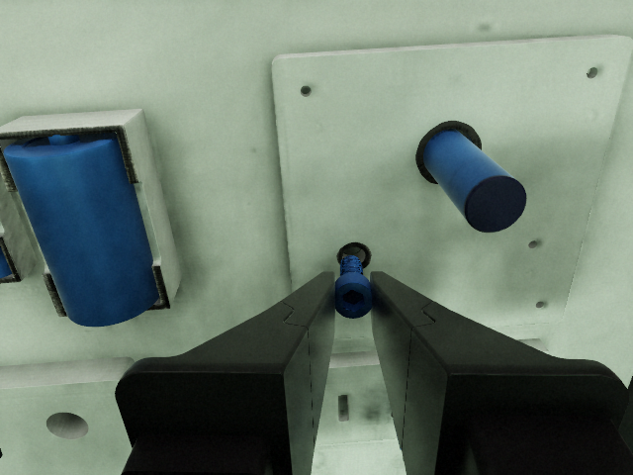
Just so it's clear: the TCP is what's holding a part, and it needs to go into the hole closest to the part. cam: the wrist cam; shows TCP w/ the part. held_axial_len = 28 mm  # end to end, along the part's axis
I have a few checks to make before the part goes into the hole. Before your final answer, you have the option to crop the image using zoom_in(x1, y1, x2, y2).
zoom_in(300, 230, 410, 340)
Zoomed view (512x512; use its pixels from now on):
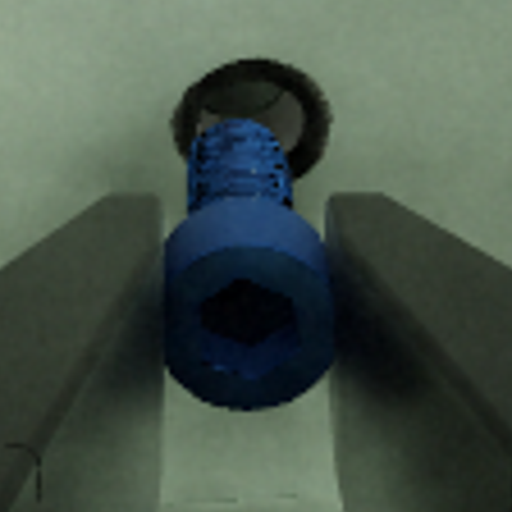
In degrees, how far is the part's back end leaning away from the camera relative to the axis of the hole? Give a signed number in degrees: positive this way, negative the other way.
-10
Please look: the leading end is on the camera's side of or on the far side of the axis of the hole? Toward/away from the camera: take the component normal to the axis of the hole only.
camera's side
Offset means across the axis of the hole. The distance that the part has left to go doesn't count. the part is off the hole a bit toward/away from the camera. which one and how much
toward, 1.1 mm
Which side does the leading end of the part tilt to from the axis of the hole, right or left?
right
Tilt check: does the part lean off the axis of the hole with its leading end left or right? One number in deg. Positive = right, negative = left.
3
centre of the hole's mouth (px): (251, 127)
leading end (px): (237, 166)
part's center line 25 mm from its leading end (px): (246, 310)
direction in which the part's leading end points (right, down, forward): [0.05, -0.33, 0.94]
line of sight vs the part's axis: 23°
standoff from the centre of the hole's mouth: 6.8 mm
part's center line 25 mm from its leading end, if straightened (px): (280, 363)
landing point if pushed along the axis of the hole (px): (227, 122)
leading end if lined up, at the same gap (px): (262, 172)
